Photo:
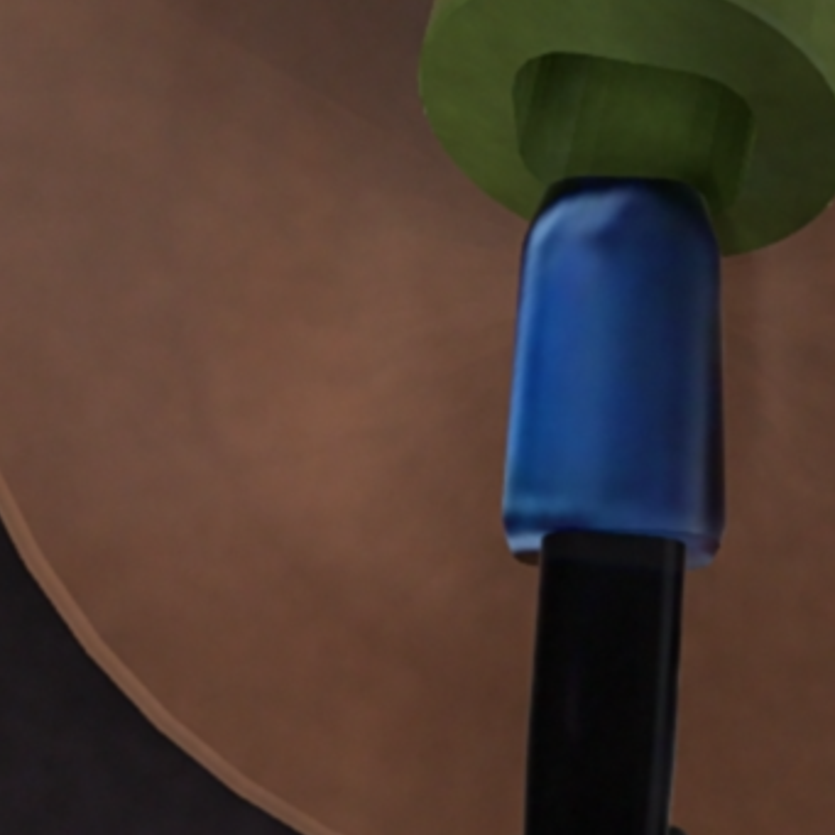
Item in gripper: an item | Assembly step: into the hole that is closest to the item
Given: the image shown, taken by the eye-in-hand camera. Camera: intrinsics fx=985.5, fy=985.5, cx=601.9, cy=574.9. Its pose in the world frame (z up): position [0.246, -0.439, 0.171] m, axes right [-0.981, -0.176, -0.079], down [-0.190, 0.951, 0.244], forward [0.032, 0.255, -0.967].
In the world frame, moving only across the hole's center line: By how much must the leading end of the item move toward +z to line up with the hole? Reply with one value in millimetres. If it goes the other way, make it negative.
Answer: 5.9
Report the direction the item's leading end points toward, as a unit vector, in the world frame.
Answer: [0.17, -0.89, -0.43]
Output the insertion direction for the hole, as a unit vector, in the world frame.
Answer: [0.00, -0.90, -0.45]
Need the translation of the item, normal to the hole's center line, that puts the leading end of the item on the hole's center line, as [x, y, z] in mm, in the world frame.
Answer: [-0.1, -2.9, 5.9]
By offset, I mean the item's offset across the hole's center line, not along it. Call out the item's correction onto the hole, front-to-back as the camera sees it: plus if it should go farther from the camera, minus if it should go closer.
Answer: -6.6 mm
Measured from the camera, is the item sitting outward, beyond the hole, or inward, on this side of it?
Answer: Outward
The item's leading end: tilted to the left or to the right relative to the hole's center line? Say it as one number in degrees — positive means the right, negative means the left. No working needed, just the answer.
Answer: -10
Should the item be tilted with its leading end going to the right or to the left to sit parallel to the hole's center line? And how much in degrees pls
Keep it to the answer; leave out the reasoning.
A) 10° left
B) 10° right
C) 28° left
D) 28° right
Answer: B
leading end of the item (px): (621, 210)
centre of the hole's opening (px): (631, 143)
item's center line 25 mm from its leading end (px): (616, 401)
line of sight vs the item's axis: 59°
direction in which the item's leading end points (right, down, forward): [0.03, -0.98, 0.19]
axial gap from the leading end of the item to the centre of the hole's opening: 4.7 mm
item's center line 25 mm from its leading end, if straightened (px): (582, 396)
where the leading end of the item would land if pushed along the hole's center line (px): (628, 177)
